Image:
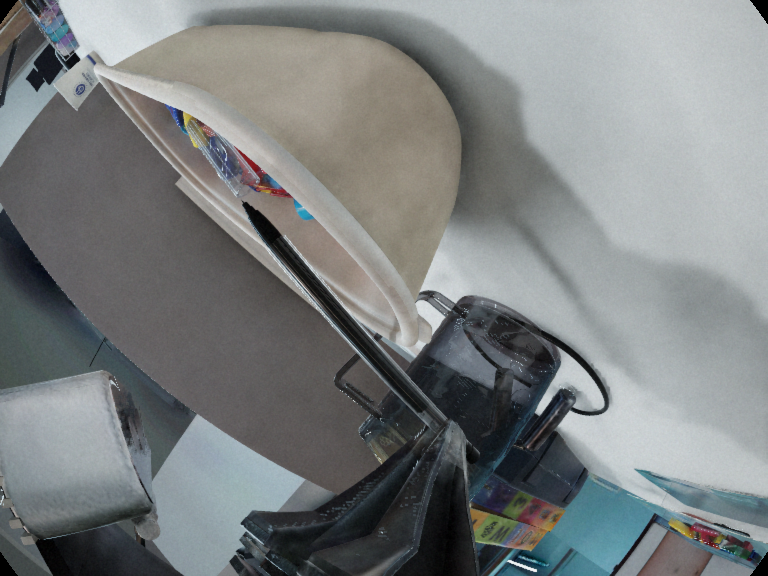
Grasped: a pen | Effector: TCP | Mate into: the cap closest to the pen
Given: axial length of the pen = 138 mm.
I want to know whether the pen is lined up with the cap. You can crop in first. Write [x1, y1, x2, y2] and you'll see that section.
[190, 150, 290, 250]
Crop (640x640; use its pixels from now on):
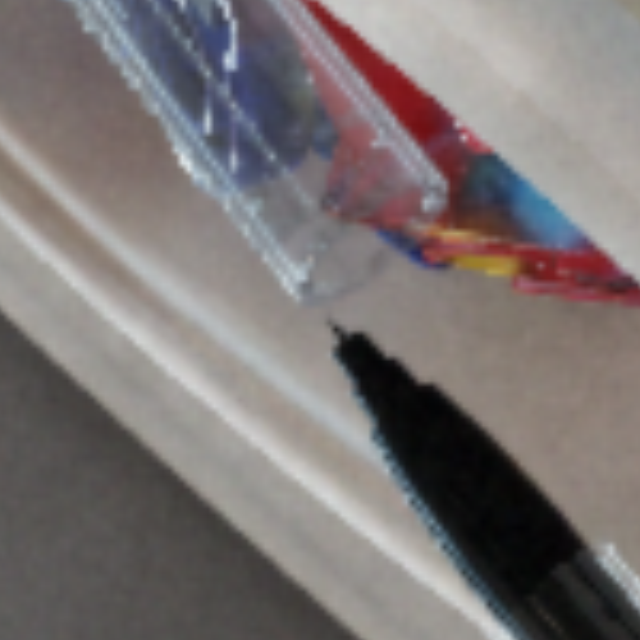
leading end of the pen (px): (326, 317)
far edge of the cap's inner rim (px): (387, 263)
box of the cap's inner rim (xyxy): [312, 190, 432, 295]
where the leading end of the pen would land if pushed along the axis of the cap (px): (310, 295)
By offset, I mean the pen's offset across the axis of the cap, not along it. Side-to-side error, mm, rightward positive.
-4.4 mm
